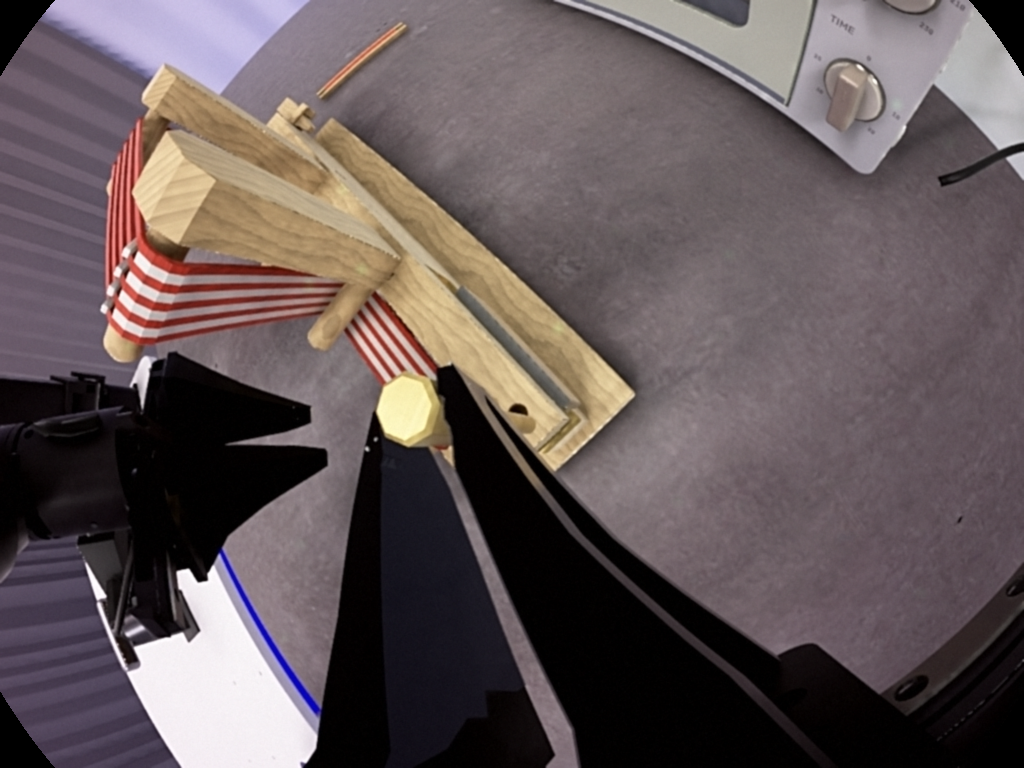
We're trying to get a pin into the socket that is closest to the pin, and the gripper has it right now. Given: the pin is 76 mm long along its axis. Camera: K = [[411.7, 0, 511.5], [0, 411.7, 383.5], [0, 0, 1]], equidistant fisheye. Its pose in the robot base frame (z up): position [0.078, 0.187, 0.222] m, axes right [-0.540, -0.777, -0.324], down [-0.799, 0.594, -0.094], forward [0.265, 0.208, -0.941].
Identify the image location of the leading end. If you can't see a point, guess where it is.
x=528, y=425

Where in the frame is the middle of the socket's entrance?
x=517, y=413

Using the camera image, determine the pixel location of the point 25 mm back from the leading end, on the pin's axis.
x=504, y=422

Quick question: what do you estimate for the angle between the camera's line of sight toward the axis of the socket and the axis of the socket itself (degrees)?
18

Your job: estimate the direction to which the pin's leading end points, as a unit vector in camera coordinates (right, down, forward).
[0.30, 0.13, 0.95]

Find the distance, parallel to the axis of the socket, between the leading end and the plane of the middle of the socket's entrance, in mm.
11 mm

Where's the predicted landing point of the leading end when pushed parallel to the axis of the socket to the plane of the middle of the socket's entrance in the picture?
x=536, y=425

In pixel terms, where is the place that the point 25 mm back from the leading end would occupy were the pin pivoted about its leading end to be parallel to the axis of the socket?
x=502, y=425

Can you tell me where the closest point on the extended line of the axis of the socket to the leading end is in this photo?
x=507, y=412

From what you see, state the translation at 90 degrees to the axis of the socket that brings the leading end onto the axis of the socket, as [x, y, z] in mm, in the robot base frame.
[7.5, 3.5, 0.0]

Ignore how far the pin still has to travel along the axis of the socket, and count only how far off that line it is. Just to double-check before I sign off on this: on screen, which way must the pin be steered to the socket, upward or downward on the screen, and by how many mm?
Upward, 4 mm

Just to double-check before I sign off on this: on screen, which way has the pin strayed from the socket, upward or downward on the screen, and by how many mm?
Downward, 4 mm

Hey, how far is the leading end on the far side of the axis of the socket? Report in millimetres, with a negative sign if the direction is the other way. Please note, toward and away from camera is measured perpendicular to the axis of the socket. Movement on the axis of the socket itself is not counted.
-7

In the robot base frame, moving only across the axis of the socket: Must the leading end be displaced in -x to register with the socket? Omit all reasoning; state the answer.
no

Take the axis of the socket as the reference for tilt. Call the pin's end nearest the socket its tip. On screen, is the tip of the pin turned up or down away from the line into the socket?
down

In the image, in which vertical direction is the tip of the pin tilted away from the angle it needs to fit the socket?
Down

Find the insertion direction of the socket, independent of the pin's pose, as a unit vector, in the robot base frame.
[0.00, 0.00, -1.00]

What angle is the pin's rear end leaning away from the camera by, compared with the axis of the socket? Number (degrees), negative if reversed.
-1
